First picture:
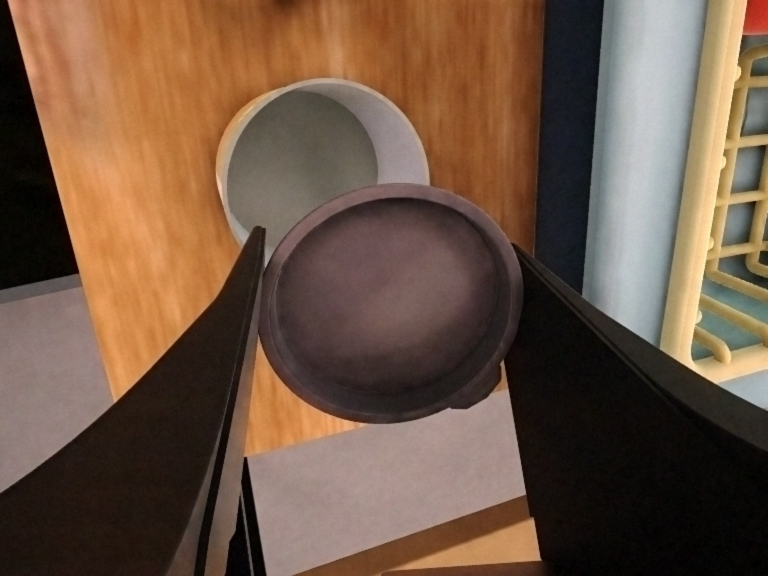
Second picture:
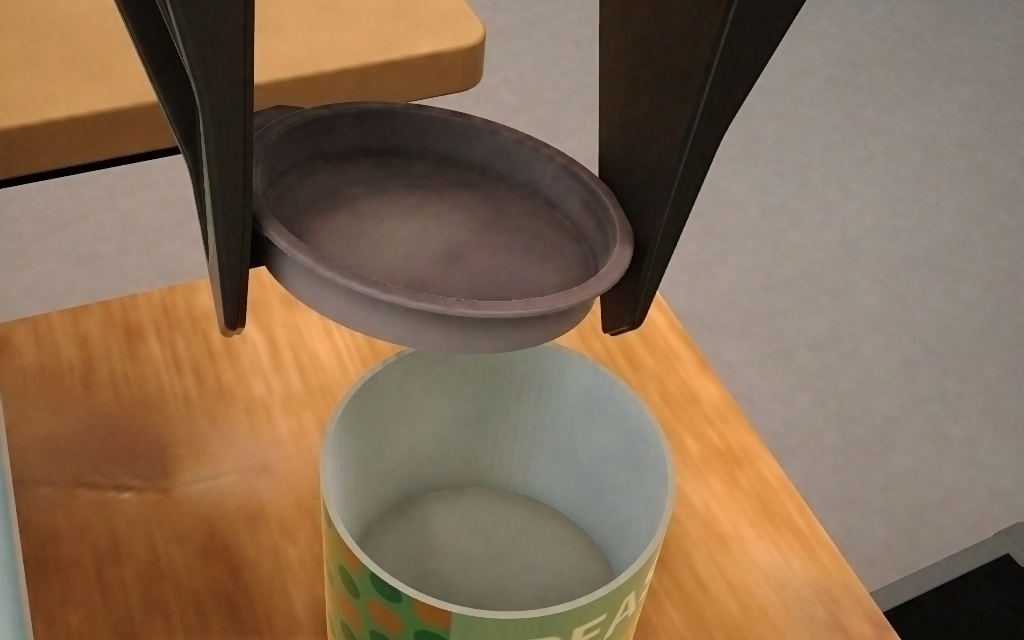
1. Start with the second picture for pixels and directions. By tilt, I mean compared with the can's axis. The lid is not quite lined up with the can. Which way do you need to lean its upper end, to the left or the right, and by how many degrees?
To the left, 8°

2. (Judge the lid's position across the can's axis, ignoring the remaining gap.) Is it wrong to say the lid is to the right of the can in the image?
Yes

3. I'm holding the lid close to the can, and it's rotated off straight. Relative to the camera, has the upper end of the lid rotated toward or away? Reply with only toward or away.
away

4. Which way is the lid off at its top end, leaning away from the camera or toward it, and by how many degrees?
Away from the camera, 11°

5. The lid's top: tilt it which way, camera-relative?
Toward the camera.

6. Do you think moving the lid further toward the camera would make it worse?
No
